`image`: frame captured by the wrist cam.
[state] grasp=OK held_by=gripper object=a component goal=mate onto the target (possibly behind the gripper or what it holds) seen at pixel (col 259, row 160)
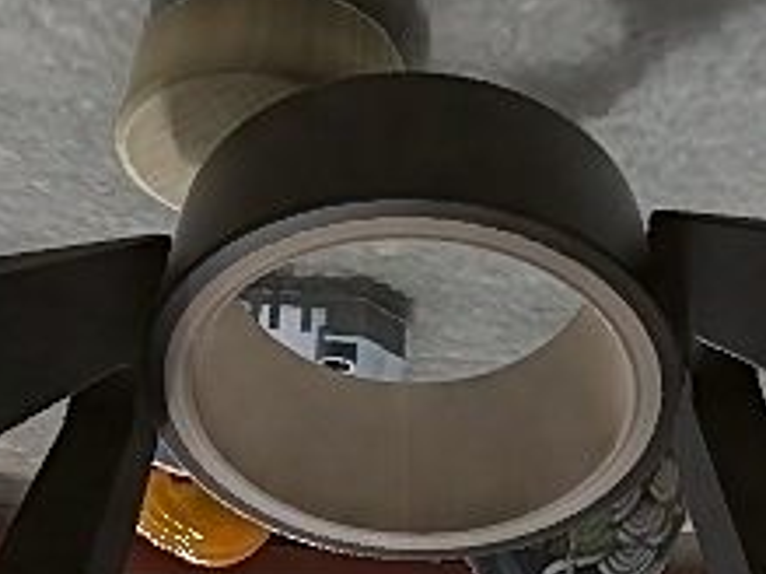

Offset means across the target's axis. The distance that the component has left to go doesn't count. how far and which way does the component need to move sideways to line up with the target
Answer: 17 mm left
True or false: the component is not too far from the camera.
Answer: False
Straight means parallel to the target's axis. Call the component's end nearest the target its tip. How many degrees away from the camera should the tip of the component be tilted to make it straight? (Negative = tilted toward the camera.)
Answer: -15°
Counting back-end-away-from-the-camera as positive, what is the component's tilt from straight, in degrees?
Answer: -15 degrees
